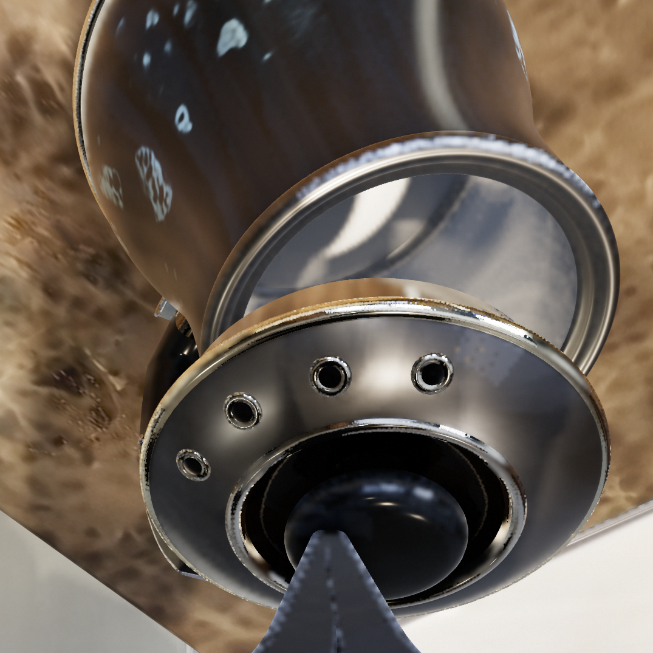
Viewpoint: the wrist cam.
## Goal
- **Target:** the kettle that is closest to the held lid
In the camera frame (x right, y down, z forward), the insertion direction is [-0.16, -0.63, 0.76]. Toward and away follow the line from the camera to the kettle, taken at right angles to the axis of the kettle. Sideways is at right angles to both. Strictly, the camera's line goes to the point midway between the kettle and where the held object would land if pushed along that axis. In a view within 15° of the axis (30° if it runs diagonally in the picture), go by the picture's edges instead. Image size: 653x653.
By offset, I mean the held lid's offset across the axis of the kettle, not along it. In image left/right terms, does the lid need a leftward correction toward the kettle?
No

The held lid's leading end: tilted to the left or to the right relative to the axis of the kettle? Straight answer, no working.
right

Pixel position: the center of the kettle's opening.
(416, 352)

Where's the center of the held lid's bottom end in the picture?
(364, 434)

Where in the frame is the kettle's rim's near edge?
(351, 184)

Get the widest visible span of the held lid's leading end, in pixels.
378

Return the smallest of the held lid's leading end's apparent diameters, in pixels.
271

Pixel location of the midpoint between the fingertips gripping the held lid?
(328, 559)

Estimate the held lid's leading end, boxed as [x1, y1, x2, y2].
[178, 275, 554, 546]

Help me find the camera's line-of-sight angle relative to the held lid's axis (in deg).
44.9

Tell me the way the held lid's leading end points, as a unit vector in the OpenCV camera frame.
[0.01, -0.65, 0.76]

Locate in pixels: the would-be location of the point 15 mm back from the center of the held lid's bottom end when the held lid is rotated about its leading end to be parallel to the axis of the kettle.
(386, 493)

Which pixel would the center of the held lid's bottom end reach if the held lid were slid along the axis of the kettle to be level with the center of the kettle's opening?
(339, 365)

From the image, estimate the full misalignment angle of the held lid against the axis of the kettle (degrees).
10.1
